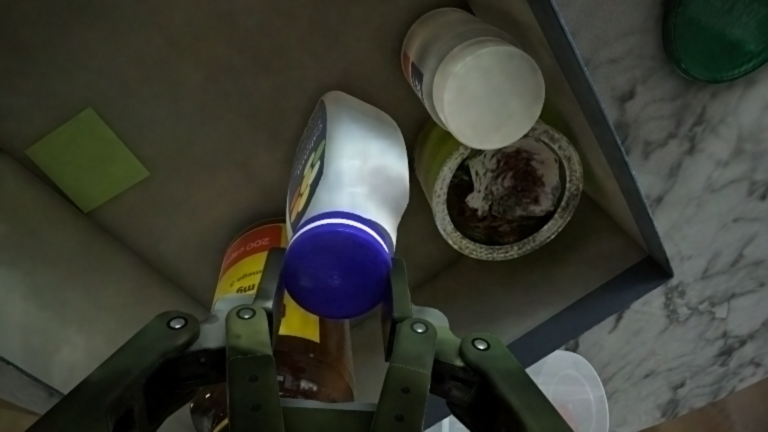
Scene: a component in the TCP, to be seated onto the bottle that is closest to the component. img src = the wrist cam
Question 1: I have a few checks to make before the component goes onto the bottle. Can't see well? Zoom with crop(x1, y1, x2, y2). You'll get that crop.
crop(260, 100, 490, 330)
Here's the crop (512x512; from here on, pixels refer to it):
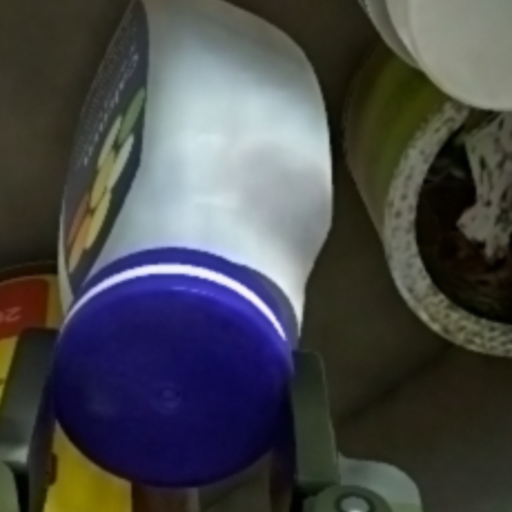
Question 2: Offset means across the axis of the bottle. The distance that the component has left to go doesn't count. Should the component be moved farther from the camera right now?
Yes
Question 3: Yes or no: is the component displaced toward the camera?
Yes
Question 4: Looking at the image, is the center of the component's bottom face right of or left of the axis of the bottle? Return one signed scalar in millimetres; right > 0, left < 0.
-5.9
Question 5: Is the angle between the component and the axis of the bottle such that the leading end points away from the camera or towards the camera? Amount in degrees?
2° away
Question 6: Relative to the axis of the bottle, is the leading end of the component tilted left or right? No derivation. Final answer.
Right
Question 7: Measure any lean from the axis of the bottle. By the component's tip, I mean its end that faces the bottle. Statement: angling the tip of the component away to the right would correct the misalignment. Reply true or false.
false
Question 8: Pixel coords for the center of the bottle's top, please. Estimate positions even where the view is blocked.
[209, 340]
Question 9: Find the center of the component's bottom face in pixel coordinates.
[176, 347]
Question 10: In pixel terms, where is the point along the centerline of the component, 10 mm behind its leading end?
[172, 379]
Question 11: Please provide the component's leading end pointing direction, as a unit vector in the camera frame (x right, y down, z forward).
[-0.01, -0.46, 0.89]
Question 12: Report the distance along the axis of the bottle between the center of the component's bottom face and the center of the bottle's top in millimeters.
4.3 mm
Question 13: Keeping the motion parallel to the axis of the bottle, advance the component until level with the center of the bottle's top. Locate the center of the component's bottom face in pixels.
[175, 334]
